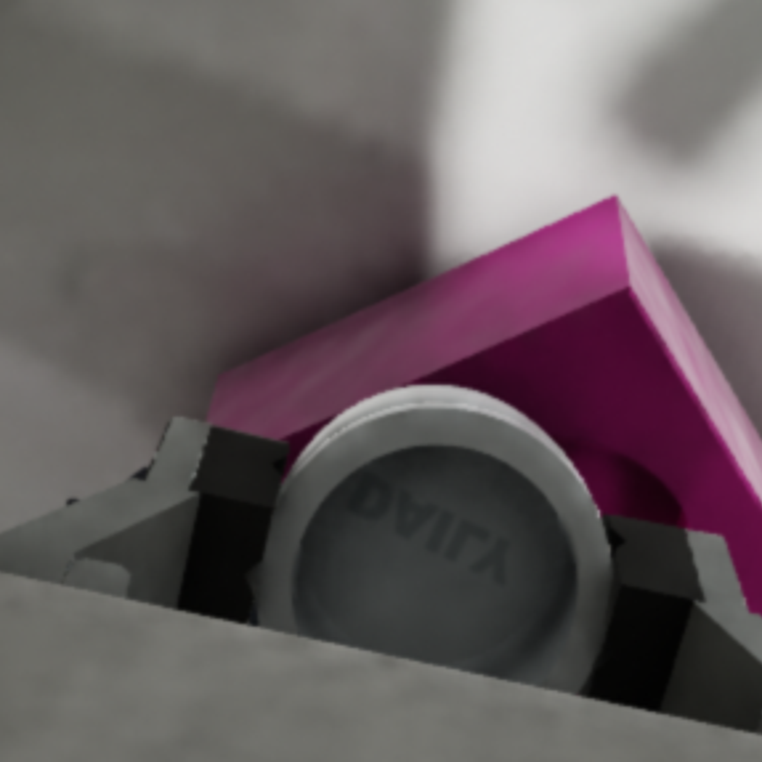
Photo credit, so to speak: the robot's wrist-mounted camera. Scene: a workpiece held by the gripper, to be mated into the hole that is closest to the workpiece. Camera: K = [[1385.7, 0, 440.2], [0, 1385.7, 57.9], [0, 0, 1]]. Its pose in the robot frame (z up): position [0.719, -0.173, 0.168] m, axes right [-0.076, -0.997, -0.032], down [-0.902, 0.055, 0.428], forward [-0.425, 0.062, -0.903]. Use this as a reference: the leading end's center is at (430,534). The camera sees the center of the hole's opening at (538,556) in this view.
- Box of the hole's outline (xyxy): [385, 435, 692, 666]
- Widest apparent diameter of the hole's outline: 307 px
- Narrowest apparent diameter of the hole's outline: 230 px
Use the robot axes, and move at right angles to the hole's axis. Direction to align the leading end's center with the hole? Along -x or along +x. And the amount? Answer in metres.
-x, 0.0184 m
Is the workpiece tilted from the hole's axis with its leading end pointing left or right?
Left
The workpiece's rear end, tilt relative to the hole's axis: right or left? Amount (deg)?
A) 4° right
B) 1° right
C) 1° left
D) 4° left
A
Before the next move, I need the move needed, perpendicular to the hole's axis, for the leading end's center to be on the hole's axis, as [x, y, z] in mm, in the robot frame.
[-18.4, -13.1, 0.0]
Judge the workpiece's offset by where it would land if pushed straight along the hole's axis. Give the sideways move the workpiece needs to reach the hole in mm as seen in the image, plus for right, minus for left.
+14.3 mm
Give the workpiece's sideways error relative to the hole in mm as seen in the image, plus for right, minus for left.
-14.3 mm
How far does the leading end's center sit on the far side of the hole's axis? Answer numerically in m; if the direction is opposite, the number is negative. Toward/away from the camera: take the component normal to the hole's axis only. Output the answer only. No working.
-0.0175
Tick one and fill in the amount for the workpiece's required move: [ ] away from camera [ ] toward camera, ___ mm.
Away from camera, 17.5 mm
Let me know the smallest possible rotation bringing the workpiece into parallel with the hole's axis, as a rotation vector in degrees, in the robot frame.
[-6, -26, 0]
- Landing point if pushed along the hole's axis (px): (434,457)
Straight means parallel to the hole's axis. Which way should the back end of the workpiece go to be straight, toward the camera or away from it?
Away from the camera, by 27°.
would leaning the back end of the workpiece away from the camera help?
yes
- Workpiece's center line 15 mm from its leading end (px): (434,576)
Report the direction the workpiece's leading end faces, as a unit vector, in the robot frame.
[-0.44, 0.10, -0.89]
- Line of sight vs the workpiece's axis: 18°
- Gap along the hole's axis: 0.0140 m
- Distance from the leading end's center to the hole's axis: 0.0226 m
